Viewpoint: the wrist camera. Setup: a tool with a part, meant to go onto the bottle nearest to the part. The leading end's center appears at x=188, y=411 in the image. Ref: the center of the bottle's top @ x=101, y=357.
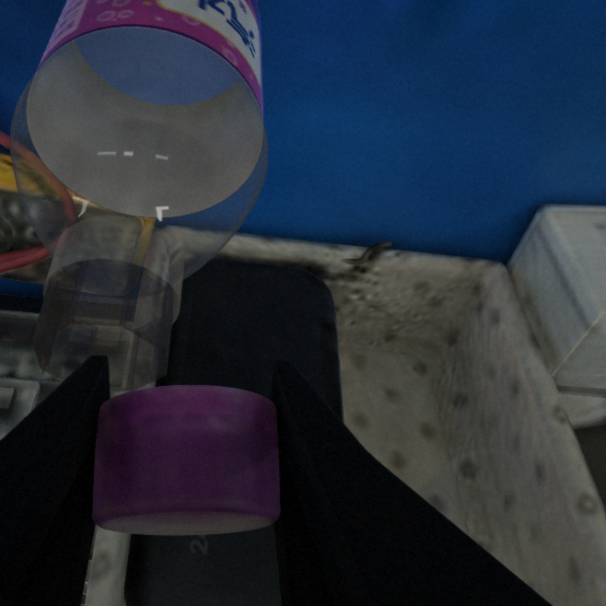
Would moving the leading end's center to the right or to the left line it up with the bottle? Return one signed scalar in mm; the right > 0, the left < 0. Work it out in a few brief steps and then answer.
Leading end at x=188, y=411, bottle at x=101, y=357
Gap along the axis ≈ 8.3 mm
Pushed straight on, it lands at x=191, y=368
Its miss has a component of 90.8 px to the right
Scale that way ≈ 5.62 px/mm
Offset = 90.8 / 5.62 = 16.2 mm
=> -16.2
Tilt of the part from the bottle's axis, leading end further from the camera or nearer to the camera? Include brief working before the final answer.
If it were straight, the part would be seen about 63° from end-on
It's seen about 75° from end-on
Its back end leans 75 - 63 = 12° further from the camera, so its leading end points nearer to the camera
=> Nearer
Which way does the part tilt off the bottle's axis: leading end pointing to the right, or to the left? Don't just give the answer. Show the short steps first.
Leading end at x=188, y=411
10 mm back along its center line: x=187, y=475
If it were straight, that would be at x=183, y=471
The difference has a component of 5.2 px to the right
At about 6.24 px/mm, that's 5.2 / 6.24 = 0.8 mm
Its back end leans asin(0.8 / 10) = 5° that way, so its leading end points to the left
=> Left
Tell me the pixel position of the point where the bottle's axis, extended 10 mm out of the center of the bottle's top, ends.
x=90, y=411
